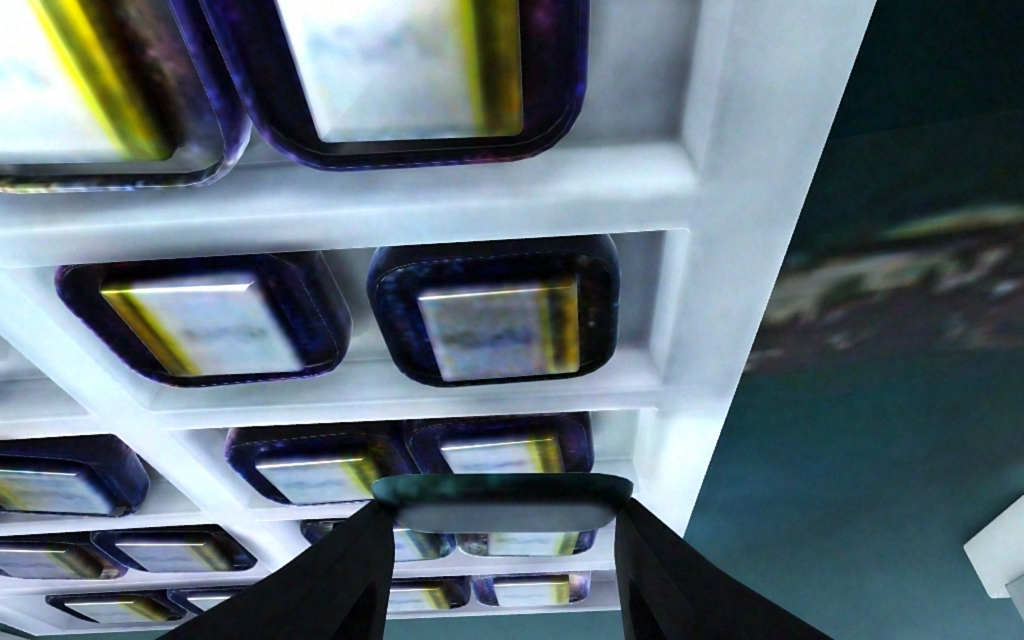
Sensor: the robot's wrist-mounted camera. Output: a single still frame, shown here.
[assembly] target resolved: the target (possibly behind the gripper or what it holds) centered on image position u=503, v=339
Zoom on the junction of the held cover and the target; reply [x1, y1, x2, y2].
[310, 250, 700, 640]
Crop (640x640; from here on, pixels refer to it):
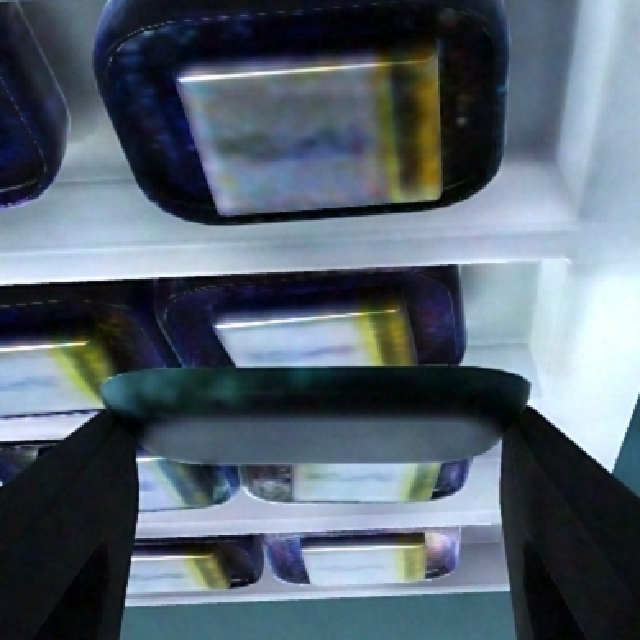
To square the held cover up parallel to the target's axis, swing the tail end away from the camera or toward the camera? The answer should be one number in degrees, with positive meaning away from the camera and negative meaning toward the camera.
-13
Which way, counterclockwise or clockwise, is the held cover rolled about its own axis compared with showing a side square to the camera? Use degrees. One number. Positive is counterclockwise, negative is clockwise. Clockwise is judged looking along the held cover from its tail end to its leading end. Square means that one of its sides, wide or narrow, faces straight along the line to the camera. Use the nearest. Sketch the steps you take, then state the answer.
Across its leading end, its midline runs from (119, 408) to (517, 405)
Square to the camera, that would run from (118, 407) to (516, 406)
So it's rolled about 1° counterclockwise
=> 1
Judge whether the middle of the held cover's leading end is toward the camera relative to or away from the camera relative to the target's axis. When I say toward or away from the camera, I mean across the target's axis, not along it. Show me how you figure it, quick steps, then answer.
Leading end at (317, 407), target at (317, 147)
Gap along the axis ≈ 23.3 mm
Pushed straight on, it lands at (316, 240)
Its miss has a component of 92.8 px away from the camera
Scale that way ≈ 4.83 px/mm
Offset = 92.8 / 4.83 = 19.2 mm
=> Away
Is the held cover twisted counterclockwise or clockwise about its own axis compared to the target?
Clockwise
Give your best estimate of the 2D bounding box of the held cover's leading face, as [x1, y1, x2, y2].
[78, 363, 547, 438]
